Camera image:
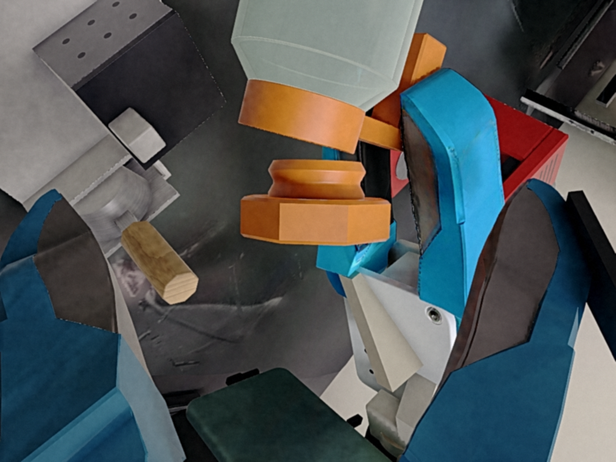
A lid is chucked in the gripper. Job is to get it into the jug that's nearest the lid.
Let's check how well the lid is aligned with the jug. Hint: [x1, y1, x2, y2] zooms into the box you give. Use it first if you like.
[190, 30, 500, 340]
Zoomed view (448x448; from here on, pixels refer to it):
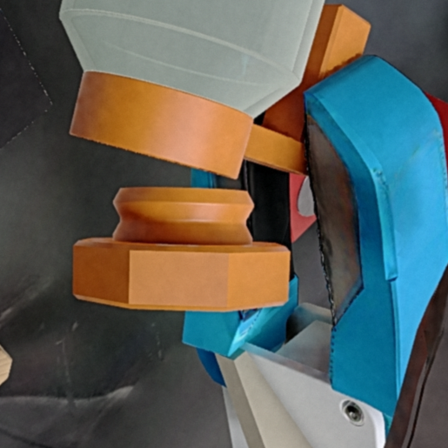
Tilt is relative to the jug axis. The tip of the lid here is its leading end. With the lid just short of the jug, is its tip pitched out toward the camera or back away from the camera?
Back away from the camera
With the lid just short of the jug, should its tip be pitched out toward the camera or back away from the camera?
Out toward the camera
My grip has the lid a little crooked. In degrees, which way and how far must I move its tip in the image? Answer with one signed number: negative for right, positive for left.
-13.4°
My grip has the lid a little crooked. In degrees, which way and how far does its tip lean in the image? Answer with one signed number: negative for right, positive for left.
13.4°
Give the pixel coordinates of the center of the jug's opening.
(153, 156)
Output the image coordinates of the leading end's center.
(183, 190)
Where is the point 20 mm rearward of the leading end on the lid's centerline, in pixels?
(181, 283)
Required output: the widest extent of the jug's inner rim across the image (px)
136 px
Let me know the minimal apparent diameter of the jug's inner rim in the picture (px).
0 px
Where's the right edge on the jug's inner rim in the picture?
(219, 174)
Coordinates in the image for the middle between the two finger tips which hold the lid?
(179, 272)
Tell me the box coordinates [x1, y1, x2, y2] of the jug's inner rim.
[87, 138, 218, 174]
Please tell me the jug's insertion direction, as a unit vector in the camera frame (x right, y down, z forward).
[0.26, -0.95, -0.18]
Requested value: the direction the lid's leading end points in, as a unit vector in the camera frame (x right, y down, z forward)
[0.03, -0.99, -0.11]
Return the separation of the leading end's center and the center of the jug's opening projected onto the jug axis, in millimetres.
5.2 mm
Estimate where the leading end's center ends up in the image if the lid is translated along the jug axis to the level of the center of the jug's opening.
(190, 166)
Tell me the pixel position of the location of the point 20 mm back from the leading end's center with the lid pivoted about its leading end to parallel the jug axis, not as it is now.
(159, 279)
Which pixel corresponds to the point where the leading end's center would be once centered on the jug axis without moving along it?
(148, 178)
